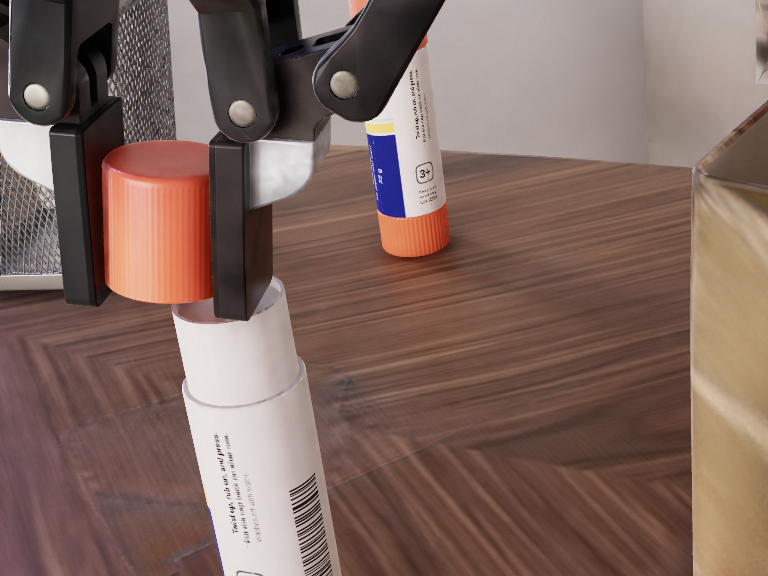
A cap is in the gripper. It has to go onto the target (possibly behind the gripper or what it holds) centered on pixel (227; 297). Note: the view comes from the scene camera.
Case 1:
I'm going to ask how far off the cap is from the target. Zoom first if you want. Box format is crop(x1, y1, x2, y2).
crop(50, 120, 370, 440)
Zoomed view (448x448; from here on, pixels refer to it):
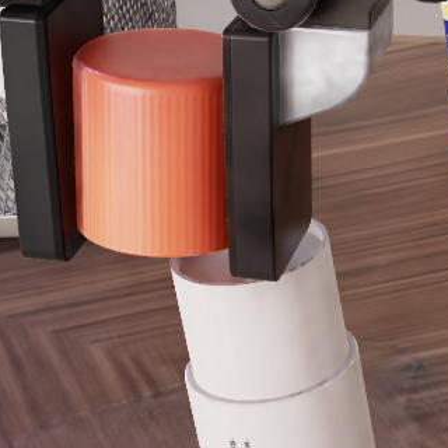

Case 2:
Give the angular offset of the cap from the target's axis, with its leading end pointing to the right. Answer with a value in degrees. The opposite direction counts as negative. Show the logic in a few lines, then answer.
Leading end at [169, 220]
20 mm back along its center line: [168, 90]
If it were straight, that would be at [142, 94]
The difference has a component of 26.3 px to the right
At about 7.16 px/mm, that's 26.3 / 7.16 = 3.7 mm
Its upper end leans asin(3.7 / 20) = 11° that way, so its leading end points to the left
Answer: -11

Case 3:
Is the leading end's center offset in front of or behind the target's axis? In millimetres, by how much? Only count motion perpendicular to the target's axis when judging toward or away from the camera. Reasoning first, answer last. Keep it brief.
Leading end at [169, 220], target at [249, 247]
Gap along the axis ≈ 7.5 mm
Pushed straight on, it lands at [179, 266]
Its miss has a component of 4.1 px toward the viewer
Scale that way ≈ 2.9 px/mm
Offset = 4.1 / 2.9 = 1.4 mm
Answer: 1.4 mm in front

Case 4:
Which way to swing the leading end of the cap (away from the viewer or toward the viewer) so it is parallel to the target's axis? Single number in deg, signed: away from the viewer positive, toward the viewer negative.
1
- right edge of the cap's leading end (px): [262, 218]
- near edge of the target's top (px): [257, 282]
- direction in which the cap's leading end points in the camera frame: [-0.05, 0.92, 0.39]
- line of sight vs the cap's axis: 67°
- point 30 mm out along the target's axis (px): [212, 60]
